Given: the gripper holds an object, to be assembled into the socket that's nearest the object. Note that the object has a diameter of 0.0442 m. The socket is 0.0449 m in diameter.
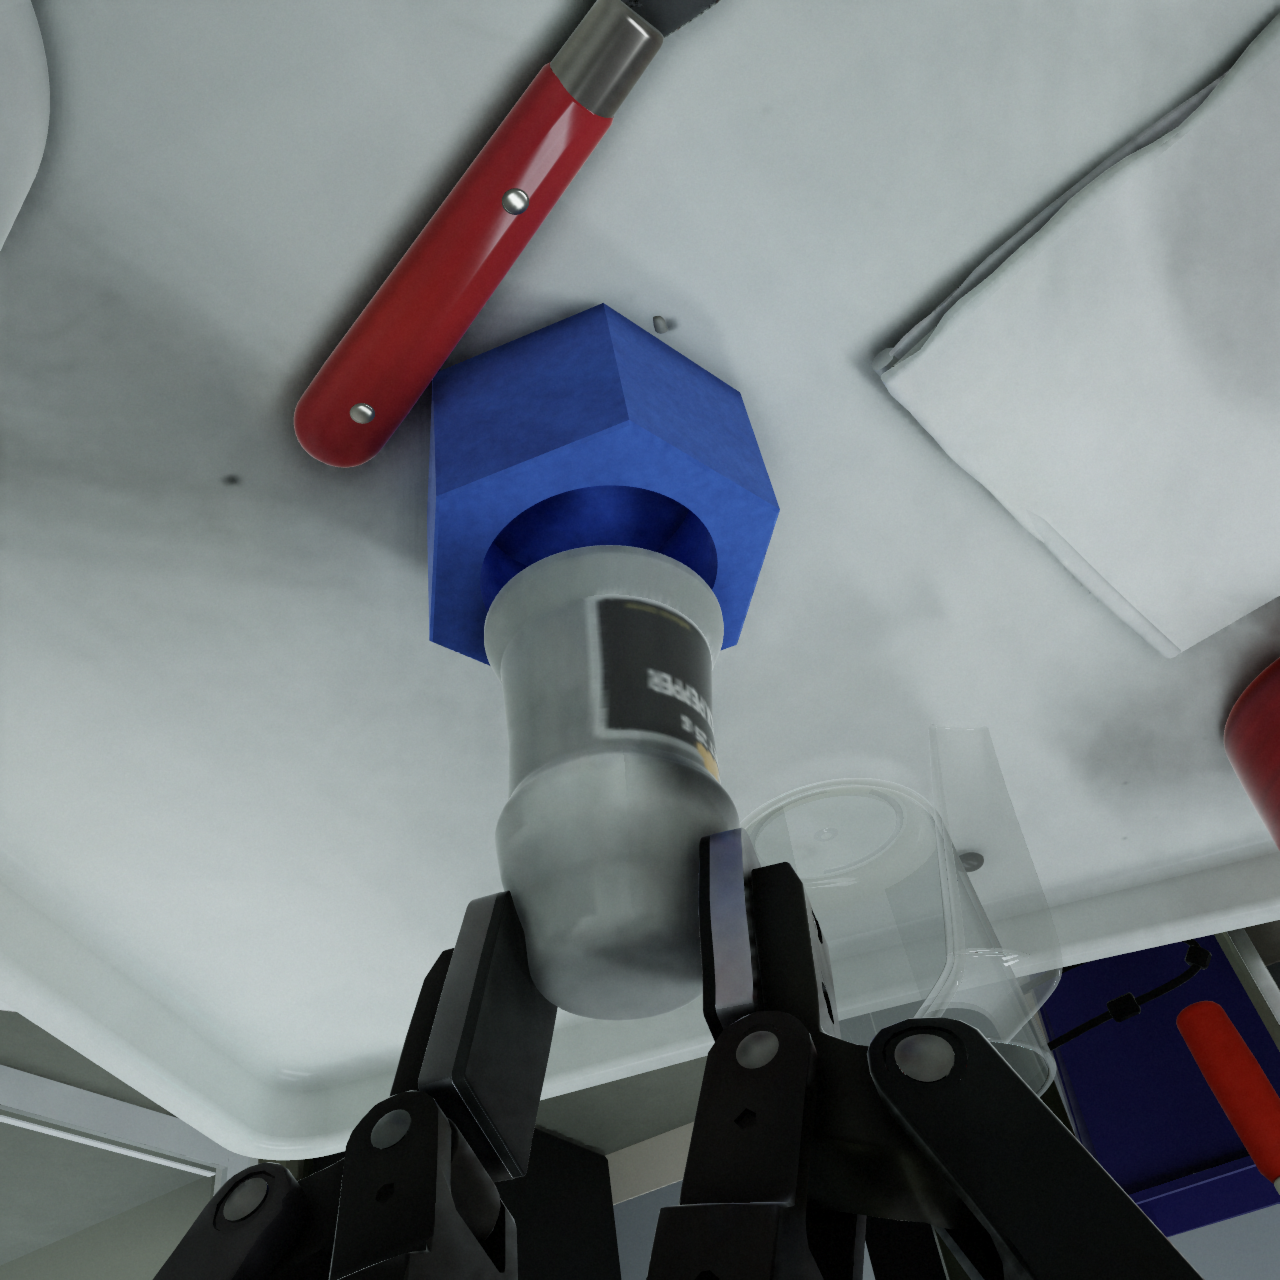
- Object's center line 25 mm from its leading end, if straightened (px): x=621, y=735
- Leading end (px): x=604, y=630
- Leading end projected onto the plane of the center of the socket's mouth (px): x=598, y=597
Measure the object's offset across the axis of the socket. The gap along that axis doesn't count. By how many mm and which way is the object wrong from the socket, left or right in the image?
0.9 mm left
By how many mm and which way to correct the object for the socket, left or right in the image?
0.9 mm right
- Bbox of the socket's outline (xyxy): [480, 485, 717, 660]
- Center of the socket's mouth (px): x=600, y=579
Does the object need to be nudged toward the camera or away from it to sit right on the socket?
Toward it
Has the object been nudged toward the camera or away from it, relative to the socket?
Away from it
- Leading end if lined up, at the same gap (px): x=605, y=612
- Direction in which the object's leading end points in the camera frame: [-0.07, -0.73, 0.68]
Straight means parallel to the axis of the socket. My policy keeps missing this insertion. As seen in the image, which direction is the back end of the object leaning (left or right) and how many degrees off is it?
Left, 4 degrees
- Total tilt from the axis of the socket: 4°
